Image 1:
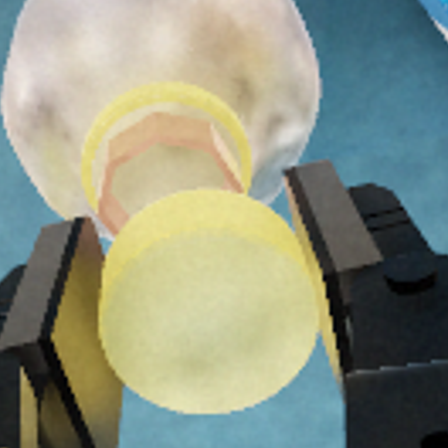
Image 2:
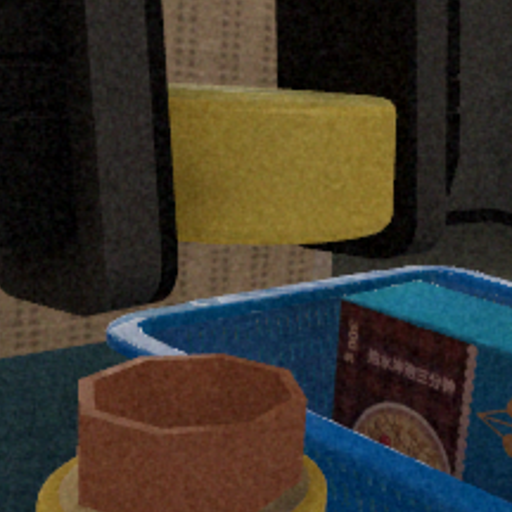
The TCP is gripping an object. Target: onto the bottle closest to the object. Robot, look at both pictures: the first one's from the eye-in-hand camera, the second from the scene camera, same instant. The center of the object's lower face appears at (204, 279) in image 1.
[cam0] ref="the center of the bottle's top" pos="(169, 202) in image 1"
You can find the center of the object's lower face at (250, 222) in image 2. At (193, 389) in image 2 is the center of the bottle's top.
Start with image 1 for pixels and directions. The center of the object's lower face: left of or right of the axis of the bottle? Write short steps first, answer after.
Leading end at (204, 279), bottle at (169, 202)
Gap along the axis ≈ 19.1 mm
Pushed straight on, it lands at (195, 216)
Its miss has a component of 23.9 px right
Scale that way ≈ 6.15 px/mm
Offset = 23.9 / 6.15 = 3.9 mm
=> Right
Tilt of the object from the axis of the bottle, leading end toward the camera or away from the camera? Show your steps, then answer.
Leading end at (204, 279)
10 mm back along its center line: (208, 315)
If it were straight, that would be at (210, 319)
The difference has a component of 3.5 px toward the camera
At about 6.07 px/mm, that's 3.5 / 6.07 = 0.6 mm
Its tail end leans asin(0.6 / 10) = 3° that way, so its leading end points away from the camera
=> Away
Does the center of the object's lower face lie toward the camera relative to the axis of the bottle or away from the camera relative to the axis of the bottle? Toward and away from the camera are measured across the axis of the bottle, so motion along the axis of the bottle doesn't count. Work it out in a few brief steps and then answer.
Image 1: leading end at (204, 279), bottle at (169, 202)
Image 2: leading end at (250, 222), bottle at (193, 389)
Let g be the gap along the axis, d the offset away from image 1's camera, and s the offset to the right in image 1
s ≈ 3.9 mm
In image 1 it looks 11.5 mm out along the axis: 0.46 g + 0.89 d - 0.03 s = 11.5
In image 2 it looks 17.3 mm out along the axis: 0.93 g - 0.33 d + 0.16 s = 17.3
Solving: g = 19.1 mm, d = 3.2 mm
=> Away
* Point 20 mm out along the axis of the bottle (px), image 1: (175, 267)
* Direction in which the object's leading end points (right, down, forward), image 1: [-0.17, -0.52, 0.84]
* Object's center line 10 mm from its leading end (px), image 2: (251, 126)
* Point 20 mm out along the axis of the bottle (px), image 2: (201, 209)
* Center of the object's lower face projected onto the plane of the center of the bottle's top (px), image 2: (241, 393)
